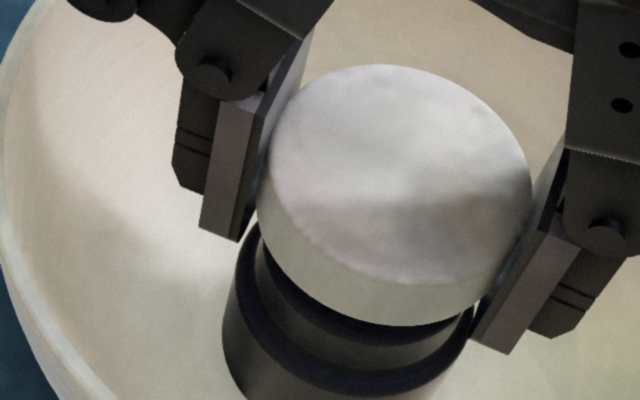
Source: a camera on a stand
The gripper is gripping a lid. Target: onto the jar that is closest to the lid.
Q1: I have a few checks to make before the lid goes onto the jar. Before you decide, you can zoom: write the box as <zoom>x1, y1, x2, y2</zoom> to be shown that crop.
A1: <zoom>200, 20, 550, 370</zoom>
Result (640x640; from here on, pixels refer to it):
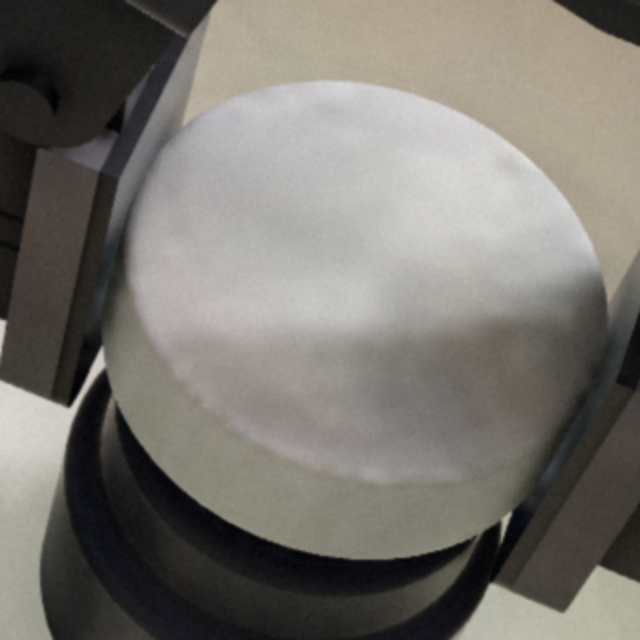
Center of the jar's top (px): (317, 407)
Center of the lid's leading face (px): (335, 355)
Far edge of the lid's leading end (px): (402, 187)
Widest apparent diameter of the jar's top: 397 px
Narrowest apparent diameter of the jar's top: 317 px
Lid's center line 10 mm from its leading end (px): (363, 286)
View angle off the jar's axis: 36 deg
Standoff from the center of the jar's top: 6 mm
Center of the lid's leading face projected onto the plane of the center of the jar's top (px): (320, 392)
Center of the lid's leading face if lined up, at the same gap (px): (332, 371)
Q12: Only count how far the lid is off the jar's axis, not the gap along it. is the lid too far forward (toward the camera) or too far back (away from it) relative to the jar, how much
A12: too far back, 2 mm
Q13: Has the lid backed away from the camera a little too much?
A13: Yes
